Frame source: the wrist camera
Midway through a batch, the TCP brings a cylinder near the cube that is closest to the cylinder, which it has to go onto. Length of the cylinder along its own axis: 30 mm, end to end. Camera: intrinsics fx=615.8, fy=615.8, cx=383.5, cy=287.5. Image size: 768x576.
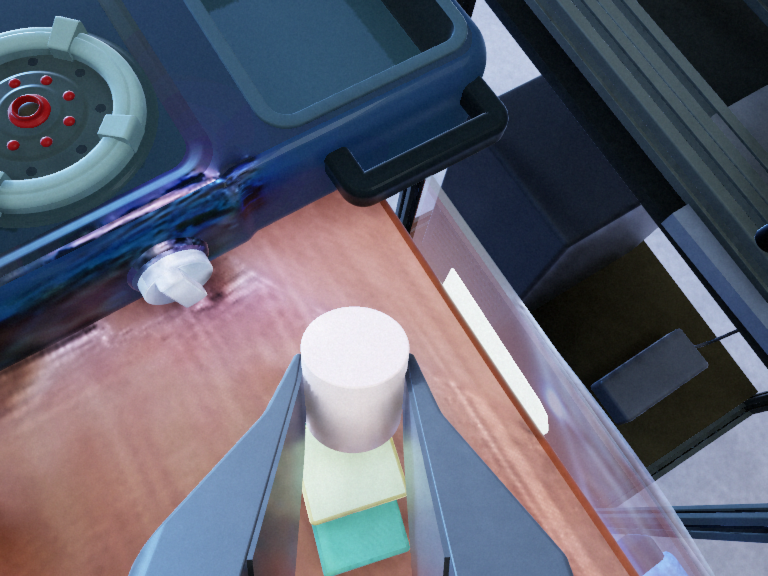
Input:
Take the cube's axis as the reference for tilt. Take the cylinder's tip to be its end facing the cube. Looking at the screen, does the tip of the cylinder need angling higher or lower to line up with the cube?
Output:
Higher
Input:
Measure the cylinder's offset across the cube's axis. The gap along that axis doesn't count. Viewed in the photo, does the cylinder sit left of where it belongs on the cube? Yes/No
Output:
No
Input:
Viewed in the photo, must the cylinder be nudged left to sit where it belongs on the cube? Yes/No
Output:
Yes
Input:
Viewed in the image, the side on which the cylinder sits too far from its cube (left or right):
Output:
Right
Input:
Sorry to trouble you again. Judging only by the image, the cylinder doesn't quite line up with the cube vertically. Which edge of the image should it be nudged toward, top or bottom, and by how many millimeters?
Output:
Bottom, 14 mm
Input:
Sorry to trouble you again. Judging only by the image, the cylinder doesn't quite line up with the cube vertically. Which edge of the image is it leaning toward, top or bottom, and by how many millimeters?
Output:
Top, 14 mm
